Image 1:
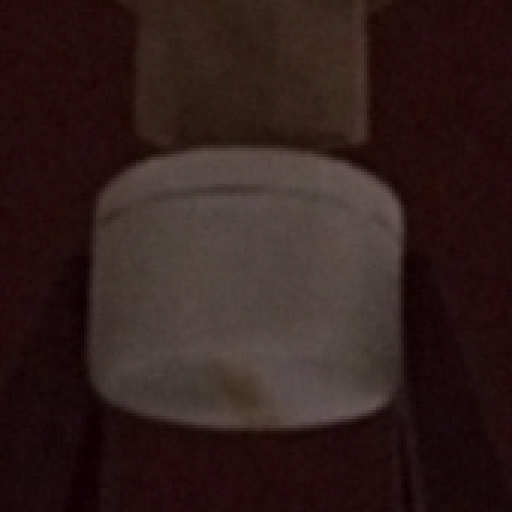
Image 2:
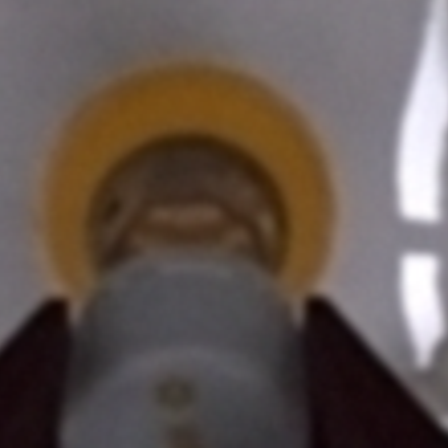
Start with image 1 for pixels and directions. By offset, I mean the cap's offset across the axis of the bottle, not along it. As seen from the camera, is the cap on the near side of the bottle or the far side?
near
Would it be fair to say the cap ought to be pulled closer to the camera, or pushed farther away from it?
pushed
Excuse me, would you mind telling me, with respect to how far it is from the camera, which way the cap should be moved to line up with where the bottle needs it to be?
Farther from the camera
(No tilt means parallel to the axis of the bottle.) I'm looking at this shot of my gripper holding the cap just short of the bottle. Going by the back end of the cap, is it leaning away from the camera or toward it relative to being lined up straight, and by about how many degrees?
Toward the camera, 22°
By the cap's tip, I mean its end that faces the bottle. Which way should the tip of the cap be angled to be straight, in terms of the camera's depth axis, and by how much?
Toward the camera, 22°
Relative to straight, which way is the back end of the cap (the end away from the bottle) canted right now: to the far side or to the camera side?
Camera side
